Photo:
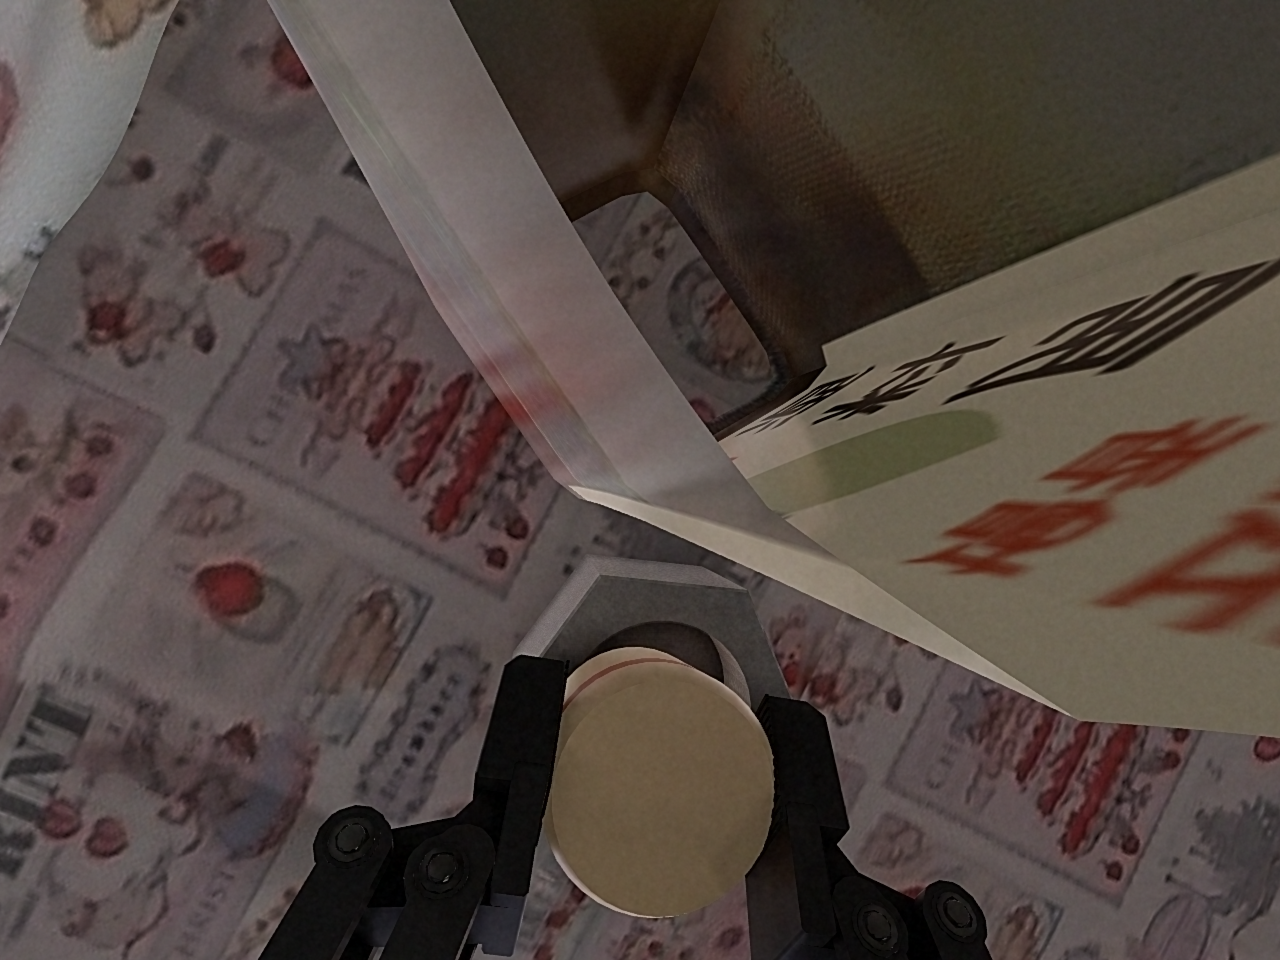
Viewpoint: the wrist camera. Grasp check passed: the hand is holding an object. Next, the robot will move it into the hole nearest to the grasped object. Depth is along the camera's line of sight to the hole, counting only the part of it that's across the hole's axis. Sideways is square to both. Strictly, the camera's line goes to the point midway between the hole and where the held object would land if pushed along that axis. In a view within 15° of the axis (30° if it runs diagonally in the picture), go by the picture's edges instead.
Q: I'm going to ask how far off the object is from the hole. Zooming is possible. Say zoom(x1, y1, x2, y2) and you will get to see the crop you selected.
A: zoom(400, 500, 860, 960)
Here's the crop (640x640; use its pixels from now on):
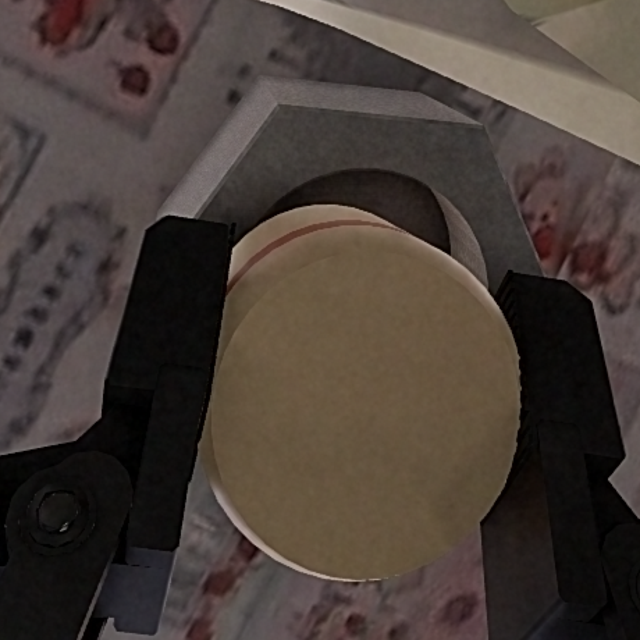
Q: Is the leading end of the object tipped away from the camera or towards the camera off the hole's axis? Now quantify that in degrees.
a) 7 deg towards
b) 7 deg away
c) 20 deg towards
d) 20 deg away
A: b
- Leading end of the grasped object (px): (325, 330)
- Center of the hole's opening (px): (361, 299)
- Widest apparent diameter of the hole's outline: 267 px
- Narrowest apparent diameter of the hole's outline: 253 px
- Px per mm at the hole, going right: 7.8
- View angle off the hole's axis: 21 deg
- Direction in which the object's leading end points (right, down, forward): [-0.13, 0.13, 0.98]
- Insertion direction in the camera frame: [-0.14, 0.01, 0.99]
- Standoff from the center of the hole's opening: 6.3 mm
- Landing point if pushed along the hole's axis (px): (318, 312)
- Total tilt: 7 deg
